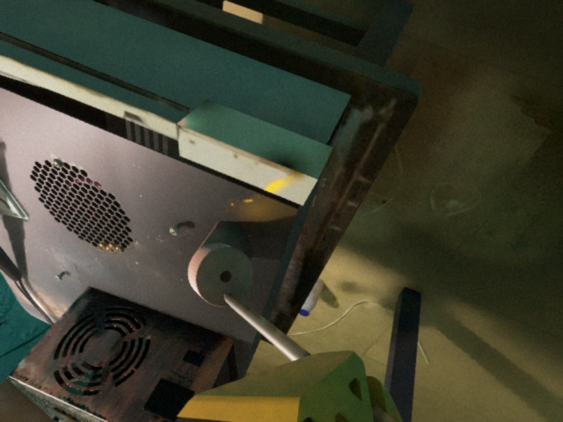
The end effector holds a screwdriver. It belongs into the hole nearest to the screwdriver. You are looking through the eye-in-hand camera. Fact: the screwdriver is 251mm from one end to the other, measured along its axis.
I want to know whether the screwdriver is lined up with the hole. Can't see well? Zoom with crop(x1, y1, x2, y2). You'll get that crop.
crop(170, 230, 270, 330)
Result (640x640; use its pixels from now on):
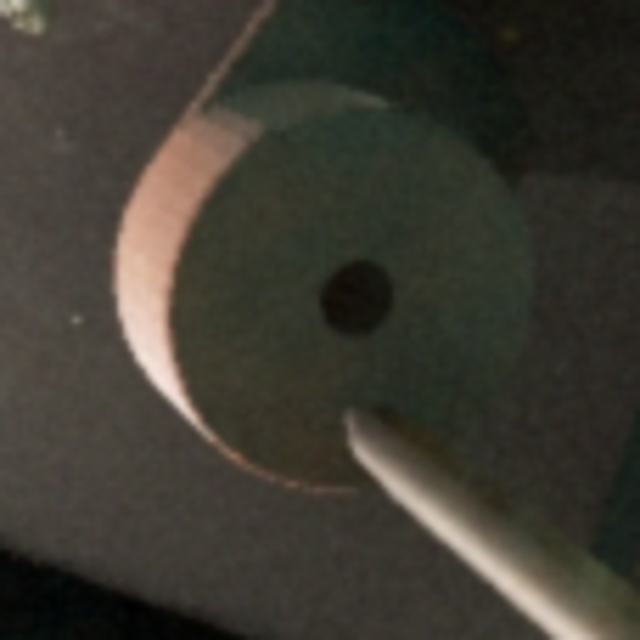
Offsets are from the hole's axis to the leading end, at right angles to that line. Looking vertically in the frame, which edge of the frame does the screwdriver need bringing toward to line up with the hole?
The top edge
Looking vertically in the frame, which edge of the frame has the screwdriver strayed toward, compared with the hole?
The bottom edge
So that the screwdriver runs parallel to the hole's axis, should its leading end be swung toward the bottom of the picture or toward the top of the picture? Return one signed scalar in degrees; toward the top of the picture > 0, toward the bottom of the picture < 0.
-1
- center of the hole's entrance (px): (357, 298)
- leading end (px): (354, 414)
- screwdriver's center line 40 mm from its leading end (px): (553, 582)
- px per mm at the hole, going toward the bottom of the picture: 12.9
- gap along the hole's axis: 2.0 mm
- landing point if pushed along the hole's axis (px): (346, 408)
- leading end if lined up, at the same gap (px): (365, 303)
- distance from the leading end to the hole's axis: 8.5 mm
